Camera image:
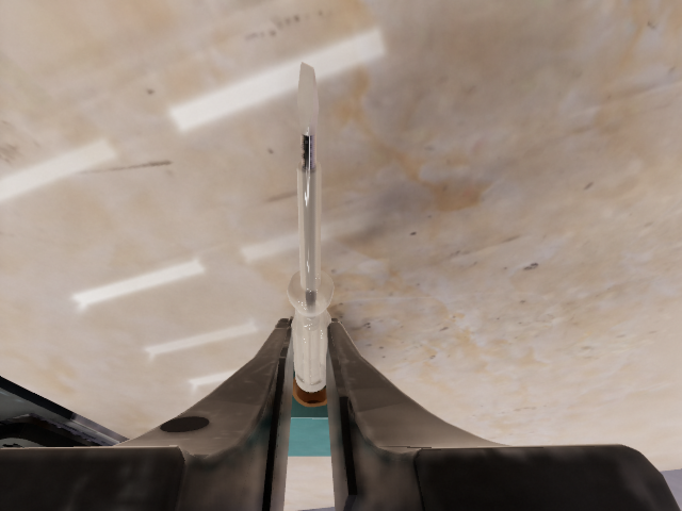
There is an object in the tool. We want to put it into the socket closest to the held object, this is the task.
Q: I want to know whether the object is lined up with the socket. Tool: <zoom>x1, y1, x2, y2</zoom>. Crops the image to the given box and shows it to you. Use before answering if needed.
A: <zoom>260, 280, 400, 420</zoom>
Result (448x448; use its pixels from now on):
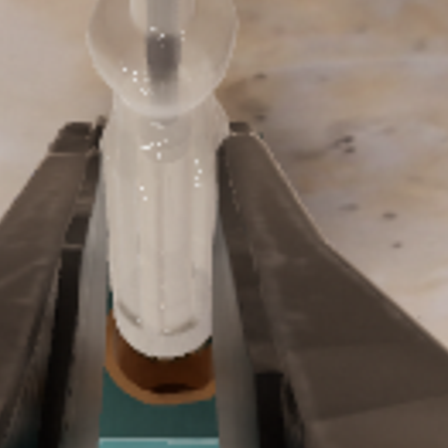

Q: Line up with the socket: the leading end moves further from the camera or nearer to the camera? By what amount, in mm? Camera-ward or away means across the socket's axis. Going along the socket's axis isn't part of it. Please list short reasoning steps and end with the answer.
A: Leading end at [167, 323], socket at [170, 341]
Gap along the axis ≈ 1.2 mm
Pushed straight in, it lands at [167, 327]
Its miss has a component of 14.1 px further from the camera
Scale that way ≈ 6.72 px/mm
Offset = 14.1 / 6.72 = 2.1 mm
Answer: 2.1 mm nearer

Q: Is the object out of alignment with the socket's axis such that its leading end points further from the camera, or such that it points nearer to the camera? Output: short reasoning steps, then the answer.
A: If it were straight, the object would be seen about 27° from end-on
It's seen about 22° from end-on
Its tail end leans 27 - 22 = 5° nearer to the camera, so its leading end points further from the camera
Answer: further
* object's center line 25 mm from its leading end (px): [166, 245]
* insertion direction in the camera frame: [-0.04, 0.70, 0.71]
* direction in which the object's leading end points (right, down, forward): [-0.05, 0.64, 0.77]
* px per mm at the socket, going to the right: 7.2
